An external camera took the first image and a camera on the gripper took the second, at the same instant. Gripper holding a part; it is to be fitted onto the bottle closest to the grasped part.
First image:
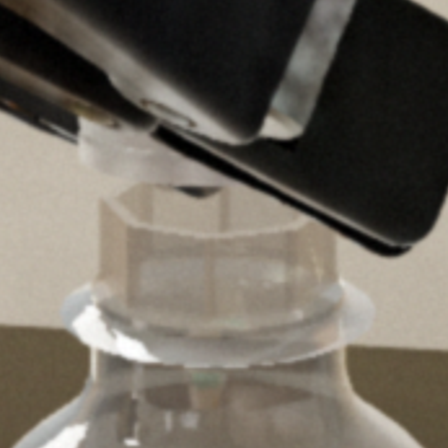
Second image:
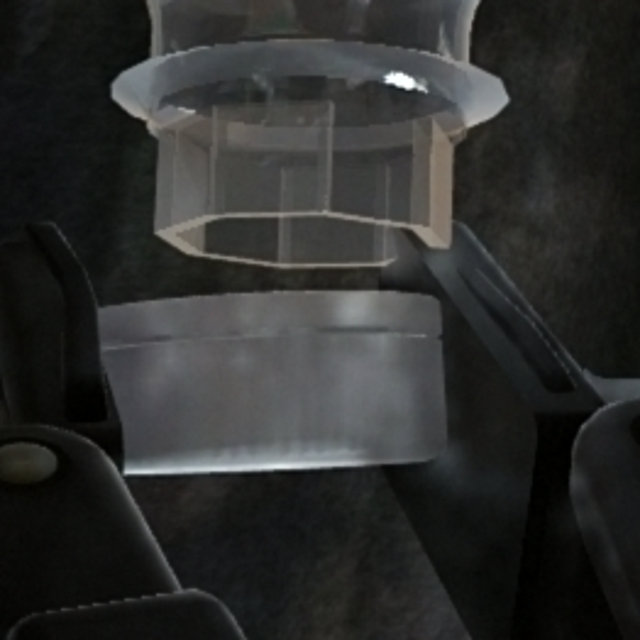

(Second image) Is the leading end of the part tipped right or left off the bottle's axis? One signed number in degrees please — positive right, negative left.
-5
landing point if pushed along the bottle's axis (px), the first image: (225, 215)

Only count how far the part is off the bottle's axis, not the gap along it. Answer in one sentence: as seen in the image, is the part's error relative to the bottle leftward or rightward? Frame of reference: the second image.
Its error is leftward.

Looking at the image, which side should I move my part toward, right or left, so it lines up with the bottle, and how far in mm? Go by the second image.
Right, 4 mm
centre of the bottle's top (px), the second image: (303, 242)
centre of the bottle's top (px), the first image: (217, 199)
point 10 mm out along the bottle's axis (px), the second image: (298, 366)
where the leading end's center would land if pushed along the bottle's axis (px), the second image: (254, 232)
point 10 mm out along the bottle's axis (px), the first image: (217, 103)
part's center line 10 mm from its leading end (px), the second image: (257, 439)

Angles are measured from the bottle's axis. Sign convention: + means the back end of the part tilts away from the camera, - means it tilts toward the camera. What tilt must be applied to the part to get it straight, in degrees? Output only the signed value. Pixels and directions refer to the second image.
-4

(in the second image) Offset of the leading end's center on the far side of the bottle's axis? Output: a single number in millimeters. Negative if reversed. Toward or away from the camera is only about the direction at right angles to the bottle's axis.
-3

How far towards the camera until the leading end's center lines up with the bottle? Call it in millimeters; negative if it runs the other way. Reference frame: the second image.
-3
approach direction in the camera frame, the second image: [0.06, -0.98, 0.16]
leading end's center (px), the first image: (225, 156)
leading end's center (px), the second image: (251, 310)

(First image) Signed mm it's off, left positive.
-1 mm

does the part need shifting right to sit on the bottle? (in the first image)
no
